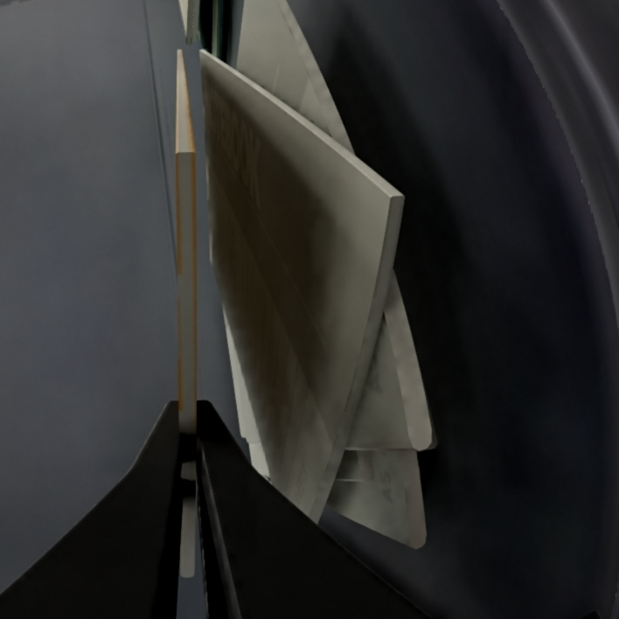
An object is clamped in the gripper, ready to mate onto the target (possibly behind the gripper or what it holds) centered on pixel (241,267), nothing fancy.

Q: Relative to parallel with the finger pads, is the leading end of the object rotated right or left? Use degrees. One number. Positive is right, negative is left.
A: 89
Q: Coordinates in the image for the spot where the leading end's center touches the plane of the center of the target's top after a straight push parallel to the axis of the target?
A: (241,243)
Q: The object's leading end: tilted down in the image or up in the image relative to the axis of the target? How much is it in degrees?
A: Down, 5 degrees
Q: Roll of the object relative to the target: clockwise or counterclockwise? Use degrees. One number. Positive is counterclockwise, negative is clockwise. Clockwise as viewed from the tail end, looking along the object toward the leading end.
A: 2
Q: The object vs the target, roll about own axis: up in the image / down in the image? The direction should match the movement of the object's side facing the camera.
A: Up
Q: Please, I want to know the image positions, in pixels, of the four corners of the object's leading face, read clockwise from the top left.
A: (181,49), (195,151), (194,577), (187,268)
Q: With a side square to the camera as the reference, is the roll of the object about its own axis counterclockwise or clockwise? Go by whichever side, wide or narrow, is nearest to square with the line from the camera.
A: Clockwise
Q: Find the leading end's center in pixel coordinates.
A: (188,249)
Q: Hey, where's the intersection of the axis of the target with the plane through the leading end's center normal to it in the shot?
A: (190,273)
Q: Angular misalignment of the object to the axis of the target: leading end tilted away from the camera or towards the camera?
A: Towards
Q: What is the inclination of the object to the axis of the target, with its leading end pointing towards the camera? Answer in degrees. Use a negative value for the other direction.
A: 3
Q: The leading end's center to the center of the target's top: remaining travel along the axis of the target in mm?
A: 21 mm
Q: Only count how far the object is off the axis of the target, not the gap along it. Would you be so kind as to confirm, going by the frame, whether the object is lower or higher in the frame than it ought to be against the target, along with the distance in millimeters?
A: Higher, 9 mm
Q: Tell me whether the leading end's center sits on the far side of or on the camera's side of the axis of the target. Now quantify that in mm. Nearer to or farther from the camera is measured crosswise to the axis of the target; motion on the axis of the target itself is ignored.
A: Unclear from this view: somewhere between 12 mm to the camera's side and 2 mm to the camera's side. A closer look or another angle would help.
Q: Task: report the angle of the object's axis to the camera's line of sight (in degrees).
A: 89 degrees
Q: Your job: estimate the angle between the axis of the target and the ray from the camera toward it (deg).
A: 80 degrees
